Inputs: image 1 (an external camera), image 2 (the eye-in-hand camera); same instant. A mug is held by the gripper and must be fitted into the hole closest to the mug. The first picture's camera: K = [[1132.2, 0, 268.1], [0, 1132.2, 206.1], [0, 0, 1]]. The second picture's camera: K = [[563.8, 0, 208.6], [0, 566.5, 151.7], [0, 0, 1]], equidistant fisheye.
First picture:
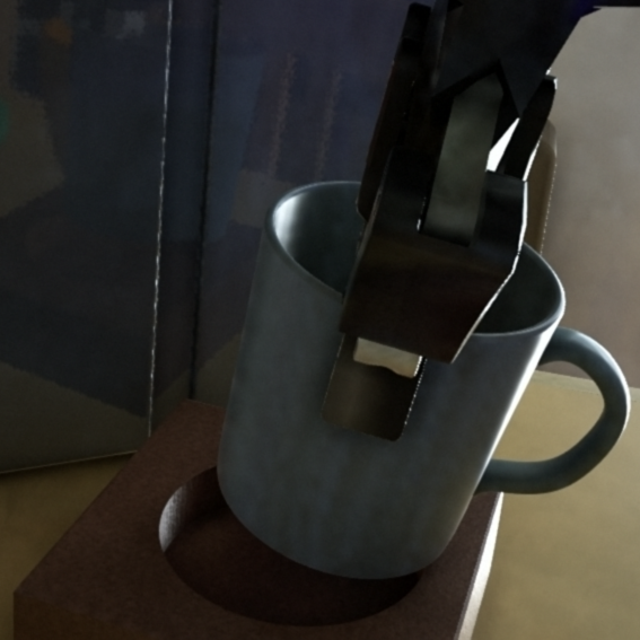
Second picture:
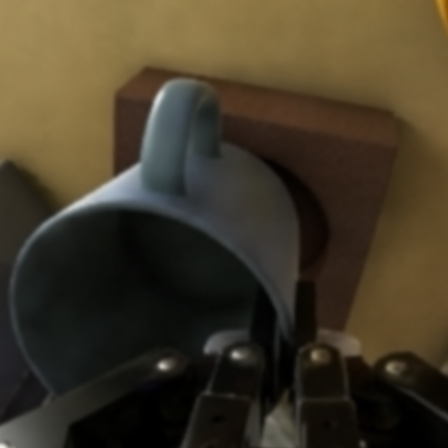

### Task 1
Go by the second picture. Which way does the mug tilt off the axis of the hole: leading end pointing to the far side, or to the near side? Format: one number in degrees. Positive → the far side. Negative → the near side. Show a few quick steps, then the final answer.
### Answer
Leading end at [207, 227]
50 mm back along its center line: [176, 282]
If it were straight, that would be at [172, 302]
The difference has a component of 18.1 px to the near side
At about 2.03 px/mm, that's 18.1 / 2.03 = 8.9 mm
Its tail end leans asin(8.9 / 50) = 10° that way, so its leading end points to the far side
Answer: 10

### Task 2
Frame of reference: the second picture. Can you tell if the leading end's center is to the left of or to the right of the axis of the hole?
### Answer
left

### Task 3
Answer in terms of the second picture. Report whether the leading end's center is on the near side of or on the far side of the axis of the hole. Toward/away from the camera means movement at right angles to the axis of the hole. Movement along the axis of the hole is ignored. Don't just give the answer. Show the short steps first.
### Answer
The second picture: leading end at [207, 227], hole at [235, 235]
The first picture: leading end at [335, 489], hole at [294, 531]
Let g be the gap along the axis, d the offset away from the second picture's camera, and s the offset to the right in the second picture
s ≈ -12.5 mm
In the second picture it looks 1.1 mm out along the axis: 0.59 g + 0.81 d + 0.03 s = 1.1
In the first picture it looks 11.8 mm across the axis (right is positive): -0.88 d - 0.48 s = 11.8
Solving: g = 11.5 mm, d = -6.6 mm
Answer: near side

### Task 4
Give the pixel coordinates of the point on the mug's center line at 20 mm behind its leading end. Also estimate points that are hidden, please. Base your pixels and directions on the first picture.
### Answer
[351, 440]

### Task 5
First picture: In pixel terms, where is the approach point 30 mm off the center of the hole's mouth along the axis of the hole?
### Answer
[301, 450]

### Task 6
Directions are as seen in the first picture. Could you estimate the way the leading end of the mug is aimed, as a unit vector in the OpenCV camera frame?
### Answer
[-0.23, 0.88, 0.42]

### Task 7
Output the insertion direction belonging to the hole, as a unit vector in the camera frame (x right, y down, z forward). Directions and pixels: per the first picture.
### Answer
[-0.07, 0.93, 0.36]

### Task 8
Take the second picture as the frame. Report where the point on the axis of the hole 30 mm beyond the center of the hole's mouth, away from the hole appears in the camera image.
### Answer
[219, 275]

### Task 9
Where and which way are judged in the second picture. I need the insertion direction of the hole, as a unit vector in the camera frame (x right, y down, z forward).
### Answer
[0.25, -0.42, 0.87]

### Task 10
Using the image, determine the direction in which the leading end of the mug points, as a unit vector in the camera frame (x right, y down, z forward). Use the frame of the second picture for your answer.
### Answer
[0.22, -0.26, 0.94]

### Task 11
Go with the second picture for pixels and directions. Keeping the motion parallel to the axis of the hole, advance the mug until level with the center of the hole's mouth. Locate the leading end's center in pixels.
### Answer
[214, 213]

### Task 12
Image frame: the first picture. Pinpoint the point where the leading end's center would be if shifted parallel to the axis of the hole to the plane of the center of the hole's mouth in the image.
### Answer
[331, 520]

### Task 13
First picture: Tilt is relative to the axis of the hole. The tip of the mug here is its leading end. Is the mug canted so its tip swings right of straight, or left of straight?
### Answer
Left
